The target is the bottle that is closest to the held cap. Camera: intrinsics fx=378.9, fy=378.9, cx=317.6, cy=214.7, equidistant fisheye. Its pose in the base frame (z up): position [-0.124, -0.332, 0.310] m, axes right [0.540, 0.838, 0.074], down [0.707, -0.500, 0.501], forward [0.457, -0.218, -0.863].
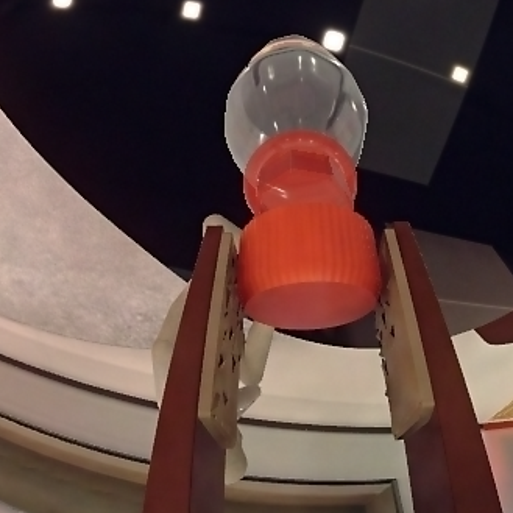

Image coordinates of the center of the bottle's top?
(302, 215)
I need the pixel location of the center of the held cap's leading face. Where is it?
(306, 243)
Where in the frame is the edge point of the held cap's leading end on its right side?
(373, 238)
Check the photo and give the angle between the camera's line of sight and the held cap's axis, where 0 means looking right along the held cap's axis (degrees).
58.9
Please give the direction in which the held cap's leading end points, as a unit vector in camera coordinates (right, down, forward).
[-0.07, -0.81, 0.58]
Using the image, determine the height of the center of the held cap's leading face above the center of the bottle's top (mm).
8
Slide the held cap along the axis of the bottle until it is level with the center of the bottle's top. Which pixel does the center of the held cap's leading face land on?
(305, 225)
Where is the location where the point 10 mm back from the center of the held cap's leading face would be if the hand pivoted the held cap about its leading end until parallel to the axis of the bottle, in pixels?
(309, 270)
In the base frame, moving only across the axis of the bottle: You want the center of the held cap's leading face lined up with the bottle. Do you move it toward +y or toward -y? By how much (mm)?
1 mm +y
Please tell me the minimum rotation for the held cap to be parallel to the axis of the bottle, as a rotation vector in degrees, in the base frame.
[-13, -21, 0]
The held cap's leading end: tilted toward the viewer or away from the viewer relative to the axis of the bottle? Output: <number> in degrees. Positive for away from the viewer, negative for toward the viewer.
-24.5
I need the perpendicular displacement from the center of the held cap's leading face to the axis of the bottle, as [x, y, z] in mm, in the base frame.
[-2.6, 1.1, 0.0]
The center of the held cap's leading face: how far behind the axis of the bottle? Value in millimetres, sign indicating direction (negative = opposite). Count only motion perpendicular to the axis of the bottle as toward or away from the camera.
3
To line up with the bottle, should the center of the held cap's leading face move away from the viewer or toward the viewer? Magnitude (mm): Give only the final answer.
3 mm toward
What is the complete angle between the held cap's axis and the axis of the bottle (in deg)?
24.6
